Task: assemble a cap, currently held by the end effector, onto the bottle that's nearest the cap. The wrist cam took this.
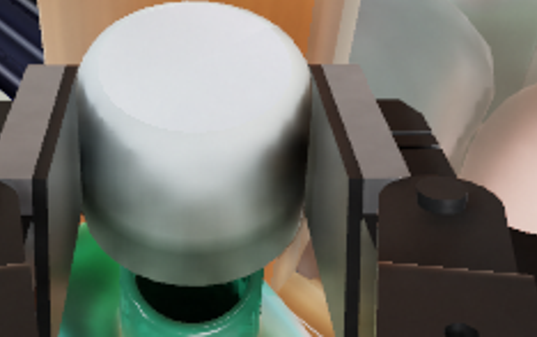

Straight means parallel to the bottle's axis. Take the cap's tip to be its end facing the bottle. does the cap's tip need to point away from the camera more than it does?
yes

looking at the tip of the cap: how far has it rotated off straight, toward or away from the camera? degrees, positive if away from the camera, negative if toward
-14°

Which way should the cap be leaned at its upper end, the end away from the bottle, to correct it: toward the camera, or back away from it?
Toward the camera
